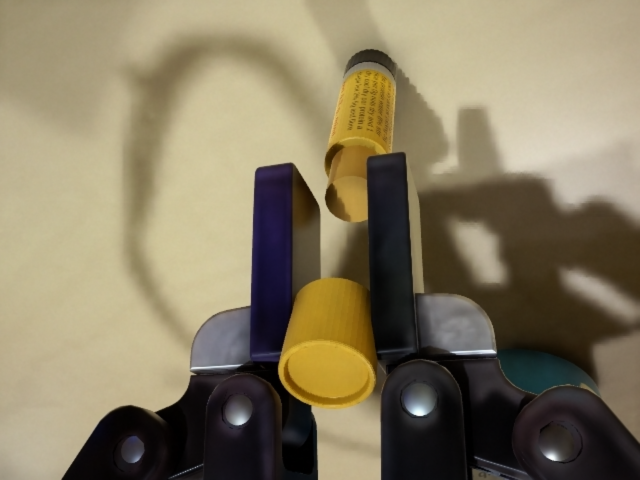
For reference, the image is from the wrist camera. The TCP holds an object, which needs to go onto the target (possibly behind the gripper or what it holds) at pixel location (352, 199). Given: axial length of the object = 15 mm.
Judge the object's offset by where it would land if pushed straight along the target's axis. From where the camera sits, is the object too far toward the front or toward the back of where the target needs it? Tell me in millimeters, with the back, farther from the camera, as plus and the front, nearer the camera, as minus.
+2 mm
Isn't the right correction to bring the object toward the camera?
Yes
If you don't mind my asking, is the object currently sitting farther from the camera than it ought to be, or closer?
farther
